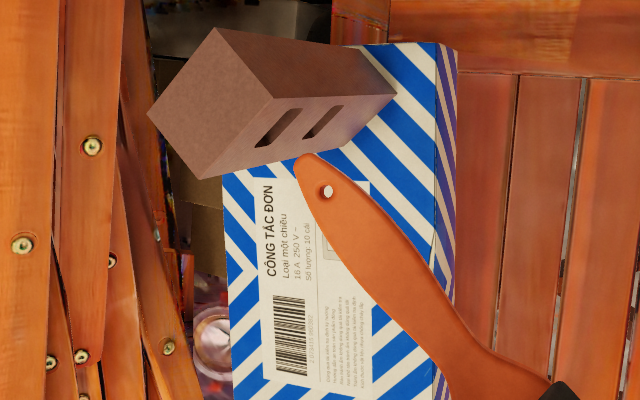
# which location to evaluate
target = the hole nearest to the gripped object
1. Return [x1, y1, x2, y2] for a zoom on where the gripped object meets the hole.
[230, 70, 460, 300]
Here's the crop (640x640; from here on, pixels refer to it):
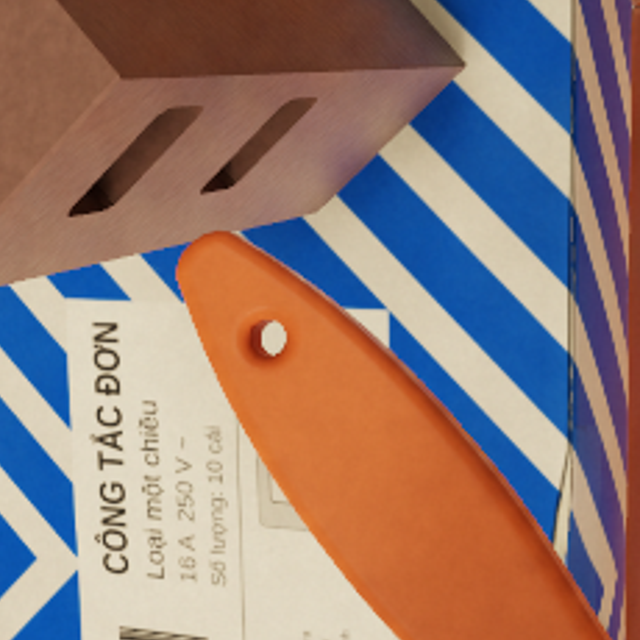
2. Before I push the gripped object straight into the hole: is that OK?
Not yet. Turn the gripped object 15 degrees anticlockwise, as seen from its back end. Shift the gripped object 1.6 mm further from the camera. Then push it straight in.
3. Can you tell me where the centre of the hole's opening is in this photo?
(135,161)
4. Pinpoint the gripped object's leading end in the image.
(197,243)
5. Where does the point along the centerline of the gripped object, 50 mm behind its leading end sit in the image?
(452,560)
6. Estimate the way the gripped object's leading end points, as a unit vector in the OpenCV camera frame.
[-0.62, -0.77, 0.16]
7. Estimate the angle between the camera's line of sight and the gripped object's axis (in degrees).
77 degrees
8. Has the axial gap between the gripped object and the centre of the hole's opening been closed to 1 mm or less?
No
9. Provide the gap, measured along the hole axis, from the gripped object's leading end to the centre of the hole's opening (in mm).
13.6 mm
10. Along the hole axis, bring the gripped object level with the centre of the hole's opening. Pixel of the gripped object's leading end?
(129,161)
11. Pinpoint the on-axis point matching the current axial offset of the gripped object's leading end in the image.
(203,242)
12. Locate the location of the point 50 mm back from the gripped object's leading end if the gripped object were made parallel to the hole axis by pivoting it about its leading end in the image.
(457,556)
